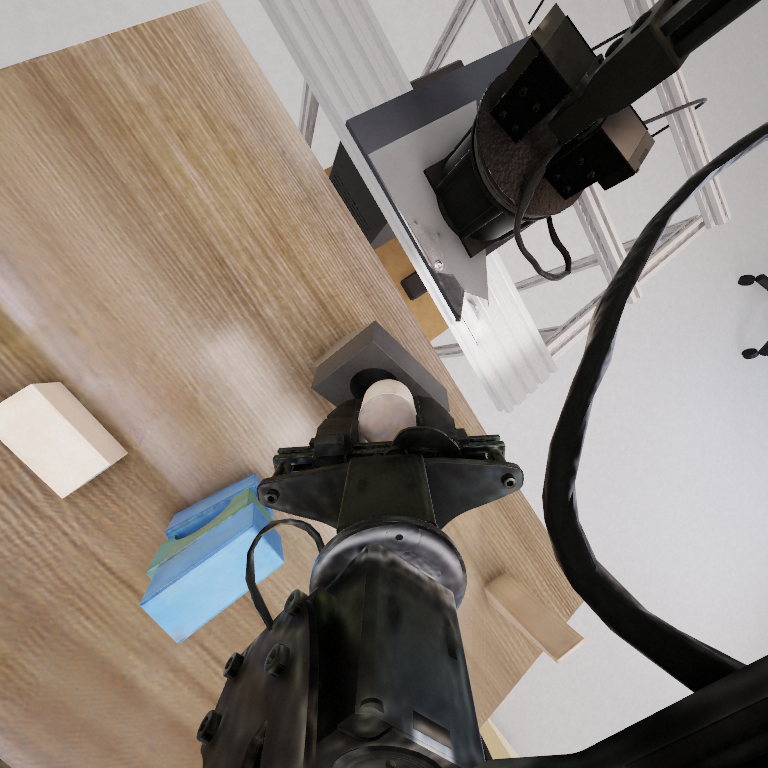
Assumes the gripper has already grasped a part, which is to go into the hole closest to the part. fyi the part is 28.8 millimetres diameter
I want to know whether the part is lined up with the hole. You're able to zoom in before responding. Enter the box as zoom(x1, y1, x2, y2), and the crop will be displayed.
zoom(310, 350, 470, 510)
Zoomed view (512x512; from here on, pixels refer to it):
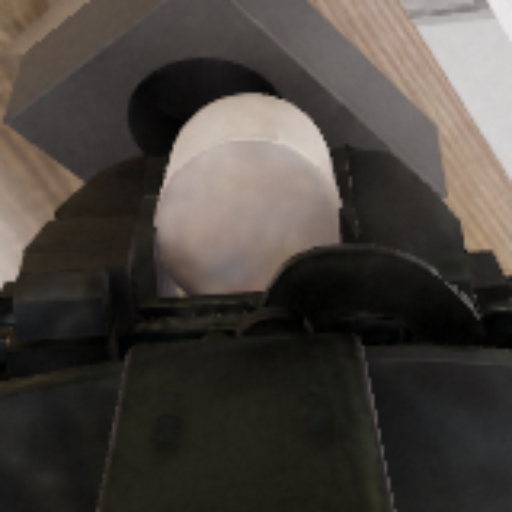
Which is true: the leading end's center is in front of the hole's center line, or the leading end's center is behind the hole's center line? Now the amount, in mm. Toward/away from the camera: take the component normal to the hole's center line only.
Behind, 1.2 mm
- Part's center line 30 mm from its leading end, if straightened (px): (245, 304)
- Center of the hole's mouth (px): (207, 121)
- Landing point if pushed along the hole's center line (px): (251, 128)
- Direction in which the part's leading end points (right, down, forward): [0.02, -0.23, 0.97]
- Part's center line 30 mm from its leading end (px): (249, 228)
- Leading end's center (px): (250, 171)
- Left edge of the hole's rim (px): (127, 116)
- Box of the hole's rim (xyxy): [127, 57, 287, 178]
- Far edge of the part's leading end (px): (244, 246)
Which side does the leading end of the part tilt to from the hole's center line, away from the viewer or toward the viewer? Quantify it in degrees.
Away, 27°
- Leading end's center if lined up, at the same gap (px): (203, 163)
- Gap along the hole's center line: 11.4 mm
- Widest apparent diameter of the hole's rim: 161 px
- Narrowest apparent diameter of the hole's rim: 120 px
